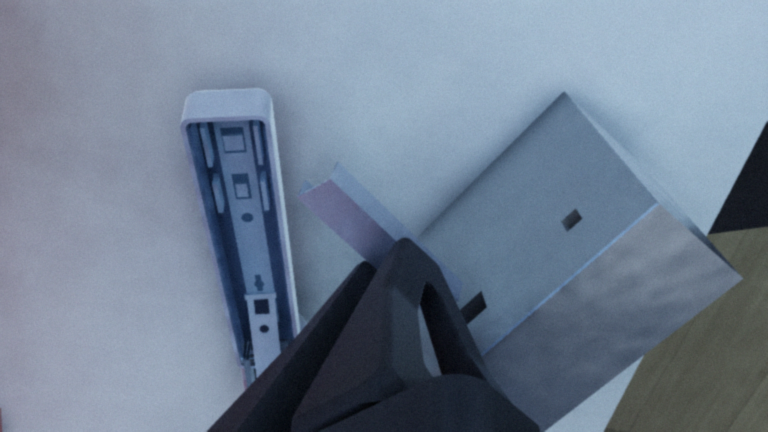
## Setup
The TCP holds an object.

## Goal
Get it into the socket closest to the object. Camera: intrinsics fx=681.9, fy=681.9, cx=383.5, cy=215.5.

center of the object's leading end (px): (443, 297)
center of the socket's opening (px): (467, 314)
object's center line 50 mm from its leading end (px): (319, 182)
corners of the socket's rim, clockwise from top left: (448, 320), (481, 290), (486, 307), (452, 337)
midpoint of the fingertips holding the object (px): (397, 264)
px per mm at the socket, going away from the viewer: 2.0
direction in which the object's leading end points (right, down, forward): [0.65, 0.63, 0.42]
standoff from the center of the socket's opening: 9.6 mm
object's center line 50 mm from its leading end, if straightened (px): (300, 203)
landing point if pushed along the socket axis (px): (467, 313)
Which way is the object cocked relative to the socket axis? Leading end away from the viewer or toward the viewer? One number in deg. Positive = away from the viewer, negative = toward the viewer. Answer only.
2
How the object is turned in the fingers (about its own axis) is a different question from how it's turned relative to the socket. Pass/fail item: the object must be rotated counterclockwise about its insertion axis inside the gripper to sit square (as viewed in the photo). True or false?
True
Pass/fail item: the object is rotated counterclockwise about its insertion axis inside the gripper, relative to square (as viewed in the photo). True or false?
False
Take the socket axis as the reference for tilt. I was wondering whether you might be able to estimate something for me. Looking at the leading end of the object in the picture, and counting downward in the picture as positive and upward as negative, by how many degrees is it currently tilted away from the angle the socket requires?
+8°
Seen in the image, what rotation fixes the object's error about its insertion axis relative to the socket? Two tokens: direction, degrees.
anticlockwise 24
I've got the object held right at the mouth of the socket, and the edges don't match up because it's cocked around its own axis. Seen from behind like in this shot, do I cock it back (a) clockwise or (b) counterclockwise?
b
